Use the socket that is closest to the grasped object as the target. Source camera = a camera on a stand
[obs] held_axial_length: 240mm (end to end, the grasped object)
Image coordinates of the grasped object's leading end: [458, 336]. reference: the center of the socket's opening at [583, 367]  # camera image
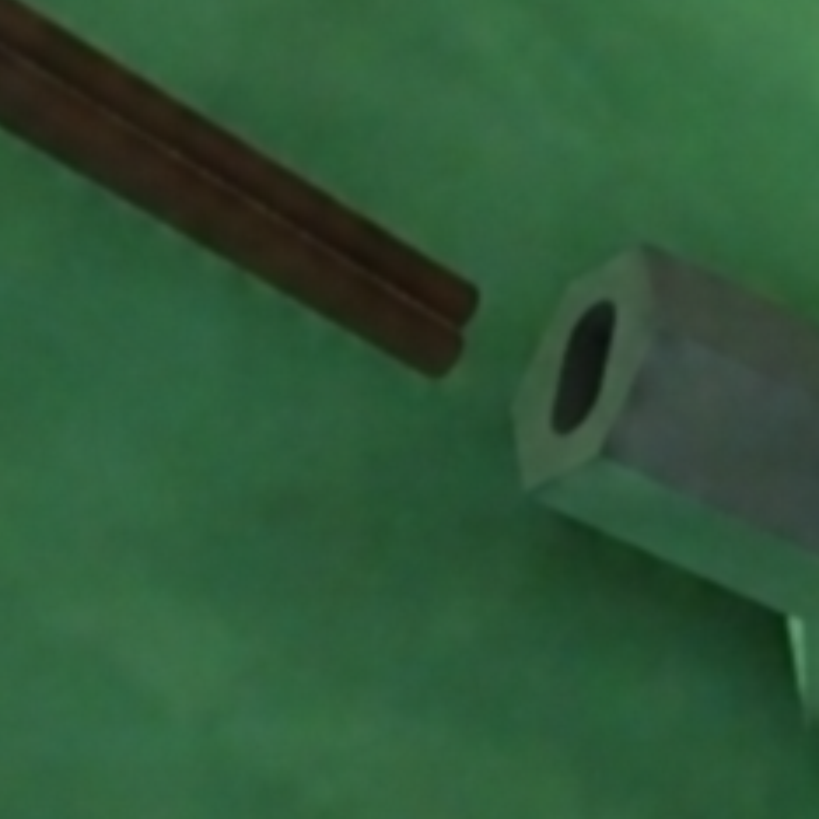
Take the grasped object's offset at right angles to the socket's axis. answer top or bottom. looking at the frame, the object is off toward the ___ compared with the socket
bottom
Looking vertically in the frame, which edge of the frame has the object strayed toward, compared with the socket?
The bottom edge
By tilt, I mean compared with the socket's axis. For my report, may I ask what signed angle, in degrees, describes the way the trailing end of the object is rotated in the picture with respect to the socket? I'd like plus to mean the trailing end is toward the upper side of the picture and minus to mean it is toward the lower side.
+6°
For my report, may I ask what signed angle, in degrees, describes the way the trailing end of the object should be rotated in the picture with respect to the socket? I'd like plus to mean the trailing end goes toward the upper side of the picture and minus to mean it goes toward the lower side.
-6°
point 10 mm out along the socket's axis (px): [459, 309]
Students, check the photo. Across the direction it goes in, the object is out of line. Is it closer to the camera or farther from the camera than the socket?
Farther
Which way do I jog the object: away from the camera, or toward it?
toward
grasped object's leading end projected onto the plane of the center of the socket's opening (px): [554, 380]
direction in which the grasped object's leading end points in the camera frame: [0.80, 0.47, 0.37]
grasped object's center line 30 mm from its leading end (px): [95, 115]
